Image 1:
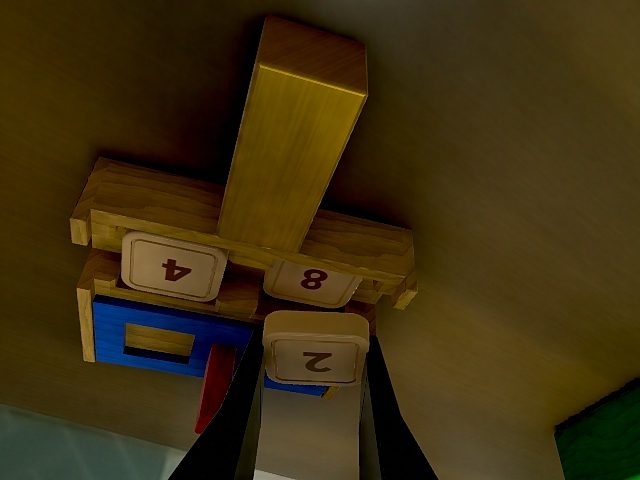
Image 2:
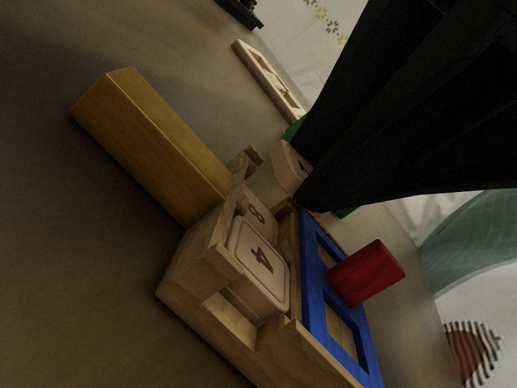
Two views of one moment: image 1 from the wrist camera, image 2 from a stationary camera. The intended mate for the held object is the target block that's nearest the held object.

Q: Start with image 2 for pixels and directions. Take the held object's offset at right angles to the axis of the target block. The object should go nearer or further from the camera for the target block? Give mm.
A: Nearer, 1.5 mm.
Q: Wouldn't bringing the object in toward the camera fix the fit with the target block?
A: Yes
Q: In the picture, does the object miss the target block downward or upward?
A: It misses upward in the picture.
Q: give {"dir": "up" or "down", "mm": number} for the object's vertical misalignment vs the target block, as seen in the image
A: {"dir": "up", "mm": 0.7}
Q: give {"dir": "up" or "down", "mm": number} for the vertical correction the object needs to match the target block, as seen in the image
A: {"dir": "down", "mm": 0.7}
